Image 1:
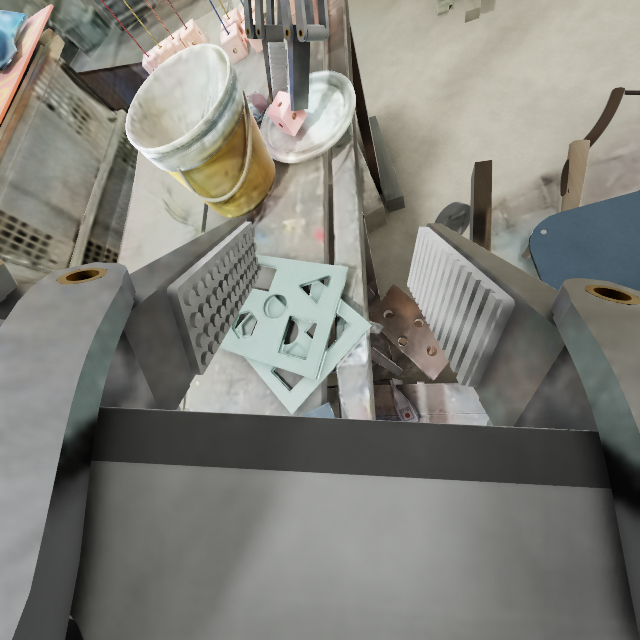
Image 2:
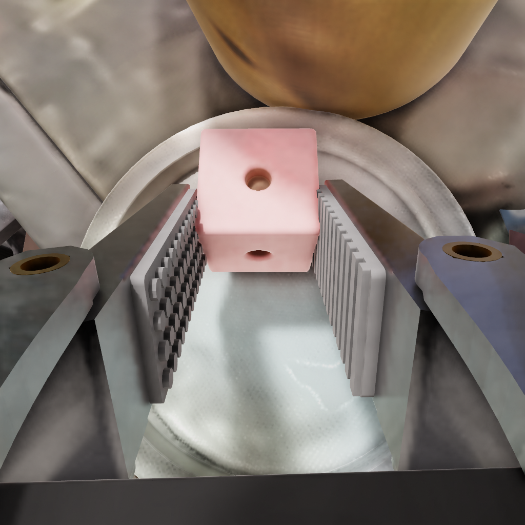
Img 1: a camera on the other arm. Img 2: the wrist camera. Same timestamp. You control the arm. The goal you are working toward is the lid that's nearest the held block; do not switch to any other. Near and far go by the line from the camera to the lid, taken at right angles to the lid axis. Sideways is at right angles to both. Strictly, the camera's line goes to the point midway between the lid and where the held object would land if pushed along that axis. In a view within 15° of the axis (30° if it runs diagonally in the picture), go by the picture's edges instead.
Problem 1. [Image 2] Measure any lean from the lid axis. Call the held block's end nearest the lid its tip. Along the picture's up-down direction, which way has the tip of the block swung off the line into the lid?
Downward
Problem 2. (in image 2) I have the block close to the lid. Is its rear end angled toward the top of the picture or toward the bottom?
Top
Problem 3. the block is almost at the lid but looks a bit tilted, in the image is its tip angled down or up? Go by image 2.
its tip is angled down.
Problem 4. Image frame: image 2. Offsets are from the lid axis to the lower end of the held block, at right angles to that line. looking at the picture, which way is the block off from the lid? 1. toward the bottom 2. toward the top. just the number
2
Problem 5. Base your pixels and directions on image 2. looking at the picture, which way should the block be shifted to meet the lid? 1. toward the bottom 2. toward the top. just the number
1
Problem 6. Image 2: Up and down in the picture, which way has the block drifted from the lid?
Up
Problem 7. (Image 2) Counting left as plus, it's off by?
2.8 mm
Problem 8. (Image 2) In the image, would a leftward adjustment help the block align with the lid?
No
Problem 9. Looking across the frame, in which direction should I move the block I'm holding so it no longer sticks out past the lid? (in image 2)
To the right.
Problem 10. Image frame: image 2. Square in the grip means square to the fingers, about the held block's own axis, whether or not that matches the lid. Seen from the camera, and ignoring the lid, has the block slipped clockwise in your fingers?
Yes
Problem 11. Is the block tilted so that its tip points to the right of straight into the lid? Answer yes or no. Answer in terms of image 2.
no
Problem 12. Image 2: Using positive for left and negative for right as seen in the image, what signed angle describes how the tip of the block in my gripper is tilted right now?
5°
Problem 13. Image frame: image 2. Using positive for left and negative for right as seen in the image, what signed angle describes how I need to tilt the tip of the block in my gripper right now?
-5°
